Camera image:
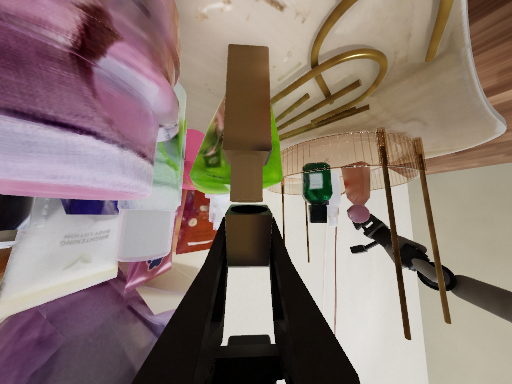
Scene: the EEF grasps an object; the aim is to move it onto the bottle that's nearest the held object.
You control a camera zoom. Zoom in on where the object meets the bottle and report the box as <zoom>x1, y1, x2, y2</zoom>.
<zoom>200, 190, 300, 290</zoom>
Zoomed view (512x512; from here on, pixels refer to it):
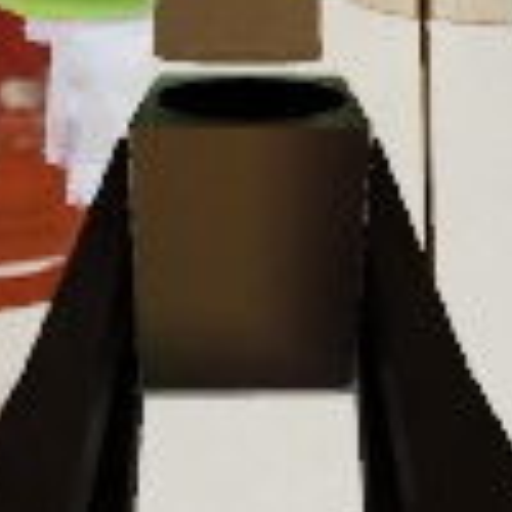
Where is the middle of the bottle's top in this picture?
(239, 58)
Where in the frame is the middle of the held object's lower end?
(251, 96)
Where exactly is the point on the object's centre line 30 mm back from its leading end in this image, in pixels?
(248, 315)
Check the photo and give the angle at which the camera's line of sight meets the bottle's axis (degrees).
84 deg
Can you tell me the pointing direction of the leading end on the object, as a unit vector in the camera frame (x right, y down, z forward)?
[0.02, -0.99, -0.11]
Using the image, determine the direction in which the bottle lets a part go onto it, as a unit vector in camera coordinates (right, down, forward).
[0.00, -0.99, 0.16]
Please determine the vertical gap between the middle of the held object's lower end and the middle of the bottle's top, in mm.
5.2 mm
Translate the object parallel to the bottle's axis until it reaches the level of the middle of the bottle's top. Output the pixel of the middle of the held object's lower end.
(251, 56)
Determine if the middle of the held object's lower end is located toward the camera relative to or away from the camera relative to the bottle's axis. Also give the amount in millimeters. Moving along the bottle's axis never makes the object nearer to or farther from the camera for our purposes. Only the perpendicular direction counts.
Hard to tell from this view: somewhere between 21.0 mm toward and 9.0 mm away. I'd look again from closer, or from another side.
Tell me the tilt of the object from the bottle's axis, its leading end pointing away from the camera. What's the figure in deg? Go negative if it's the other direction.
-16
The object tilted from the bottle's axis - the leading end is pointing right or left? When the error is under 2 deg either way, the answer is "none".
none
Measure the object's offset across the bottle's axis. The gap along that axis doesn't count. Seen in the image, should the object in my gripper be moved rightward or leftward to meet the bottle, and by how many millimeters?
Leftward, 1.6 mm
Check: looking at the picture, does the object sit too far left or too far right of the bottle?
Too far right
